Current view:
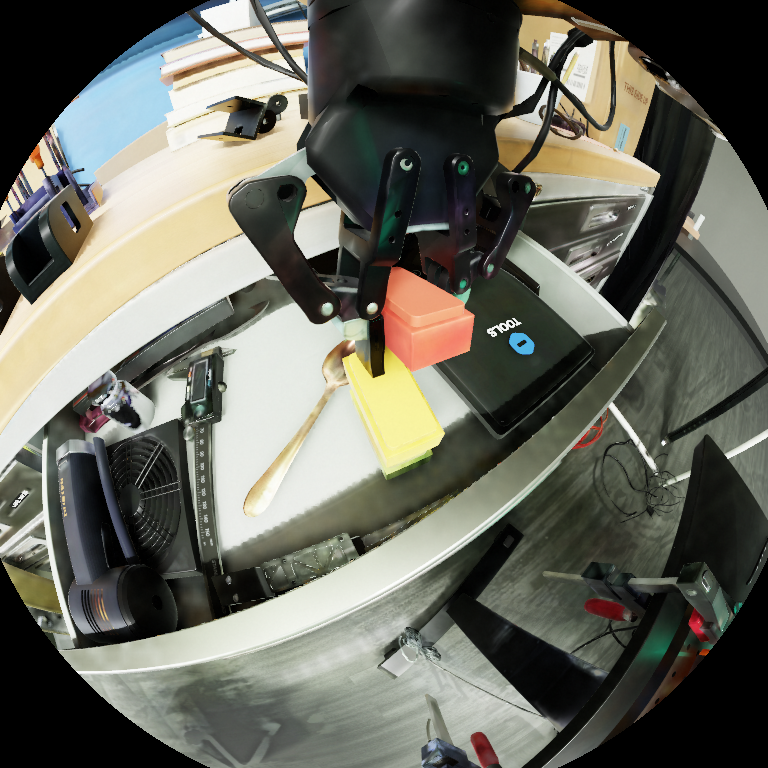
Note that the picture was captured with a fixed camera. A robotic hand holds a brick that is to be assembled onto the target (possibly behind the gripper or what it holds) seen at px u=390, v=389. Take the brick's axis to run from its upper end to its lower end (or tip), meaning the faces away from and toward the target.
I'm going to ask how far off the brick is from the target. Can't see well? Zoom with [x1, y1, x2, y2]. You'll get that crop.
[260, 210, 540, 490]
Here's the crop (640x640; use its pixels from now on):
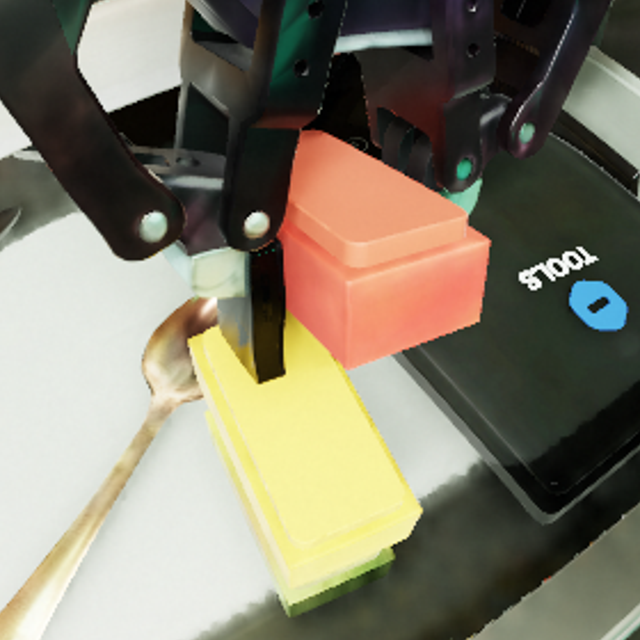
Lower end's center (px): [333, 272]
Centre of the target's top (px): [297, 409]
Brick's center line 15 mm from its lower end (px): [332, 212]
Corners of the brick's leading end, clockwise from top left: [213, 235], [323, 206], [480, 322], [346, 372]
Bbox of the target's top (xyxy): [196, 295, 413, 549]
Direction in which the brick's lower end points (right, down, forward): [0.05, 0.75, 0.66]
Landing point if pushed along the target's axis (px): [329, 317]
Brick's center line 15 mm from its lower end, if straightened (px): [337, 226]
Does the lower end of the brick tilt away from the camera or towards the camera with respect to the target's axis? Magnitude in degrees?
19.0° towards
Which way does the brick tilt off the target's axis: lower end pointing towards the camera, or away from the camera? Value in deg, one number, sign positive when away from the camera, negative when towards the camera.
-19.0
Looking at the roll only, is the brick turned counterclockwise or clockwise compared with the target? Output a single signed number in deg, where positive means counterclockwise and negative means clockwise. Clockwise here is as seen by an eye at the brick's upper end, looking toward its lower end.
4.3
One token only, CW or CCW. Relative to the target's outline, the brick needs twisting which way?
CW
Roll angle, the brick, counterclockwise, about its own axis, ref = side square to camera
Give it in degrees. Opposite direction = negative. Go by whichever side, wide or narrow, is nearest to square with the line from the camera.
30.5
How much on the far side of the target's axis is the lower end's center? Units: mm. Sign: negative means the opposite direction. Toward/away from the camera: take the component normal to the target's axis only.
26.2
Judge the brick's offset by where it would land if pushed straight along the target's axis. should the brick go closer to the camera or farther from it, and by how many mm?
closer to the camera, 26.2 mm
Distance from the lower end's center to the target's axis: 26.8 mm
